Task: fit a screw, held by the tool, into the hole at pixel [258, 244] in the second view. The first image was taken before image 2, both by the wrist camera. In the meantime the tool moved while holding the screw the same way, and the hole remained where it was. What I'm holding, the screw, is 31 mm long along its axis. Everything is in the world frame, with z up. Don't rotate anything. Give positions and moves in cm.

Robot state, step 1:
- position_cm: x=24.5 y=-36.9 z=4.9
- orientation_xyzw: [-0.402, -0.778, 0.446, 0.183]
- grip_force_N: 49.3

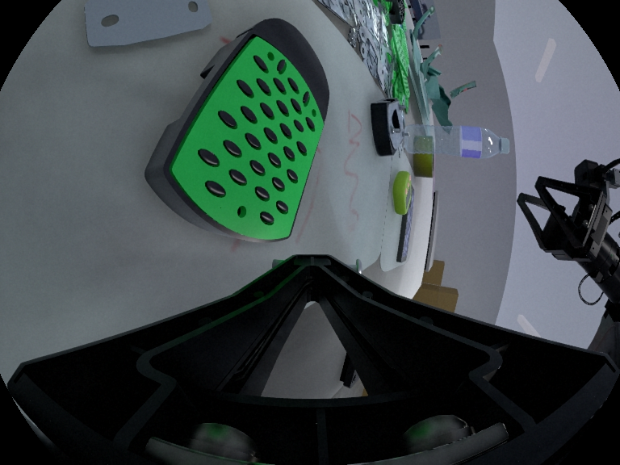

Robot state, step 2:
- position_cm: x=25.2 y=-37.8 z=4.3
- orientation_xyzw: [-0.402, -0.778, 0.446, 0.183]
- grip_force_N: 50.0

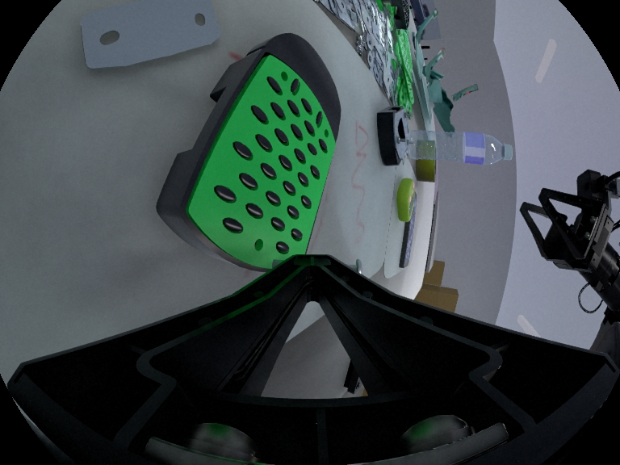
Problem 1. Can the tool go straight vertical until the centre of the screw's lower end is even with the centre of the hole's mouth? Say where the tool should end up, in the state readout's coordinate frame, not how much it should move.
x=25.2 y=-37.8 z=3.9
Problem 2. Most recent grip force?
50.0 N
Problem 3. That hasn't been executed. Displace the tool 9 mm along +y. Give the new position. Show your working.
Now at x=25.2 y=-37.8 z=4.3
Move by x=0.0 y=0.9 z=0.0
x: 25.2 + 0.0 = 25.2
y: -37.8 + 0.9 = -36.9
z: 4.3 + 0.0 = 4.3
=> x=25.2 y=-36.9 z=4.3
